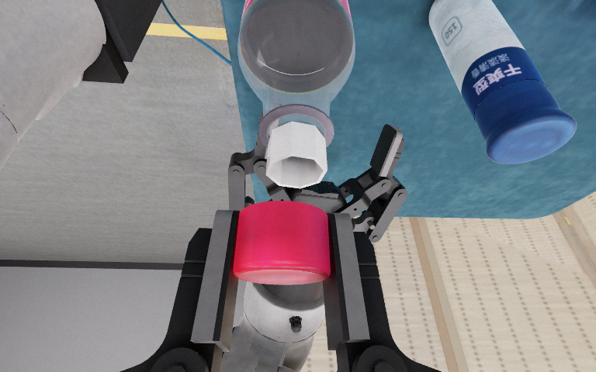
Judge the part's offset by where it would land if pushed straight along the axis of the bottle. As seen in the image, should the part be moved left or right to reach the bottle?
Right

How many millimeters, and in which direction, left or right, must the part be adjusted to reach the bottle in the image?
4.3 mm, right

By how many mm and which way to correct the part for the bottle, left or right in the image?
4.3 mm right

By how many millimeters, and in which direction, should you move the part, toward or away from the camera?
5.9 mm away from the camera

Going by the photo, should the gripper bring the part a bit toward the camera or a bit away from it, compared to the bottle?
A bit away from the camera, 5.9 mm.

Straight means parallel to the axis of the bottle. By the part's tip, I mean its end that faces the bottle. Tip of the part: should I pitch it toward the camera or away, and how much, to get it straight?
Away, 4°

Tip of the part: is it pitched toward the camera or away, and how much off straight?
Toward, 4°
